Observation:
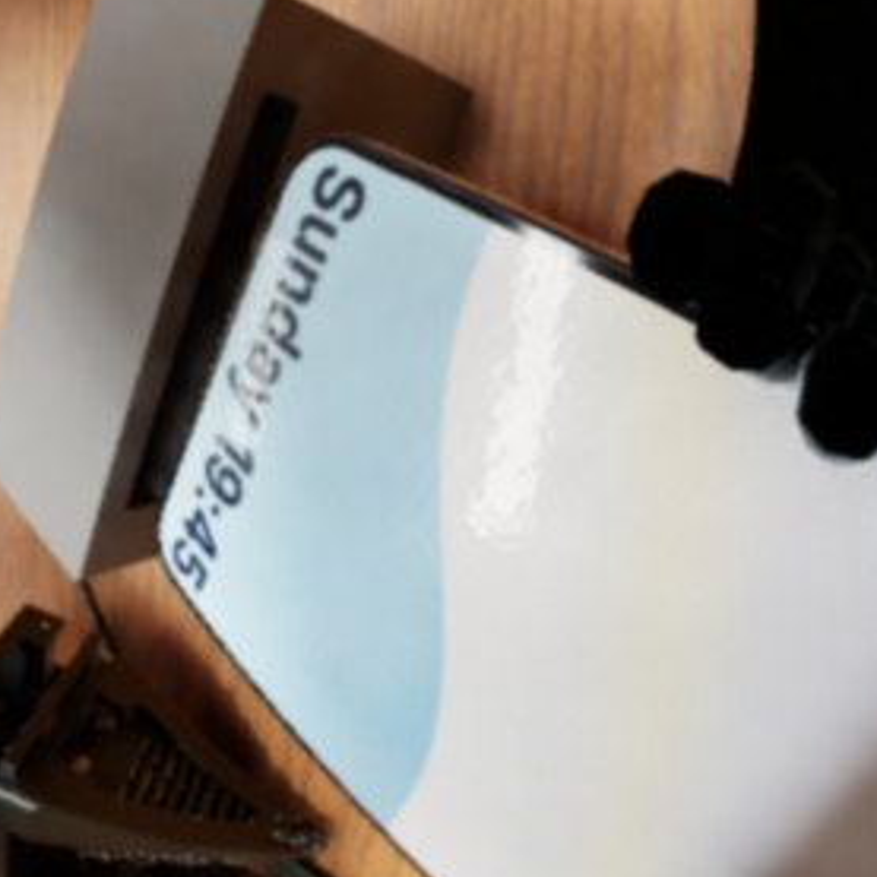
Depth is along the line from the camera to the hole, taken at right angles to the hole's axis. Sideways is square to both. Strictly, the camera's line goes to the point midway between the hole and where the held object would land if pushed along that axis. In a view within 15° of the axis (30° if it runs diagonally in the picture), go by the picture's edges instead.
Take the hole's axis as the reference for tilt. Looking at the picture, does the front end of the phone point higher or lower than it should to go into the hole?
higher
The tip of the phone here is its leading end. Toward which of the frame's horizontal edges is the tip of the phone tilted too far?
Toward the top edge
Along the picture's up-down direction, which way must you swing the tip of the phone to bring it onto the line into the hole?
Downward
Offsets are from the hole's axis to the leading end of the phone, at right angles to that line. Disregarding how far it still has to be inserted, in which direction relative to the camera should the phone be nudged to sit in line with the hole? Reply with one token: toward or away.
away
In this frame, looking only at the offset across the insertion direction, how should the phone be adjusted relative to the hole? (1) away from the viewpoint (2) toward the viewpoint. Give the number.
1
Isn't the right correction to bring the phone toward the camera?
No
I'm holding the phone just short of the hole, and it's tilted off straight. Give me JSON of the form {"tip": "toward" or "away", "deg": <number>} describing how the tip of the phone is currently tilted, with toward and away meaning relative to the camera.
{"tip": "away", "deg": 8}
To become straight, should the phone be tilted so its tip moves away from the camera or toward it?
It should be tilted so its tip moves toward the camera.
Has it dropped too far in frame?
Yes
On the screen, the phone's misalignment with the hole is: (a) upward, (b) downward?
(b) downward
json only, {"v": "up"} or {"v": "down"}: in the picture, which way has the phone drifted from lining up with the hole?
{"v": "down"}
